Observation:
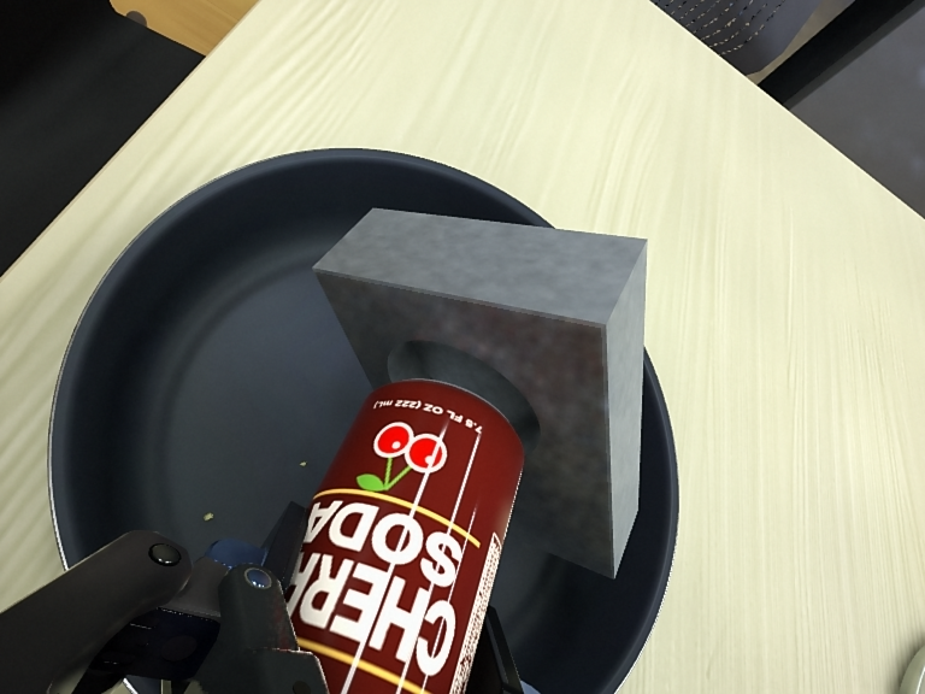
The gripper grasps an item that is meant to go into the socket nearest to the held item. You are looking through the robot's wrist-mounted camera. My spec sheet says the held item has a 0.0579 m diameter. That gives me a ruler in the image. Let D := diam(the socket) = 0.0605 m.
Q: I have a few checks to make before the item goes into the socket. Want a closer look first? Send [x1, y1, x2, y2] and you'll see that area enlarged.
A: [160, 134, 720, 694]
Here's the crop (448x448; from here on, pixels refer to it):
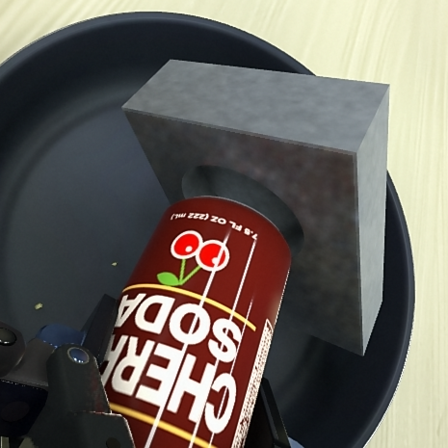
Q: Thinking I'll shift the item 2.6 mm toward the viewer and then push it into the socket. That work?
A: Not yet. Swing the item's tail end 9.5° to the left and 6.5° away from the viewer, pivoting on its leading end. Then make that move, and push it straight in.
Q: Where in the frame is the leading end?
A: (228, 233)
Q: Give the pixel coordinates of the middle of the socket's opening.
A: (240, 215)
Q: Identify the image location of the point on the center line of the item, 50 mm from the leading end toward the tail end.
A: (185, 345)
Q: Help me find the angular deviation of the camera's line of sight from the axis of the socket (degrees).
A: 61.5°
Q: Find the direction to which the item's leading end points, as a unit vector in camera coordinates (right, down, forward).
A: [0.29, -0.71, 0.64]
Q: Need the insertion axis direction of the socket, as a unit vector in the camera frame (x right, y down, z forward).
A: [0.47, -0.69, 0.55]
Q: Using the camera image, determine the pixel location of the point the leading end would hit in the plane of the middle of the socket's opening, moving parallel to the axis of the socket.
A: (238, 217)
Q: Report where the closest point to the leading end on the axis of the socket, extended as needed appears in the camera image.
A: (230, 231)
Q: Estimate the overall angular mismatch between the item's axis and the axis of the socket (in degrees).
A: 11.5°
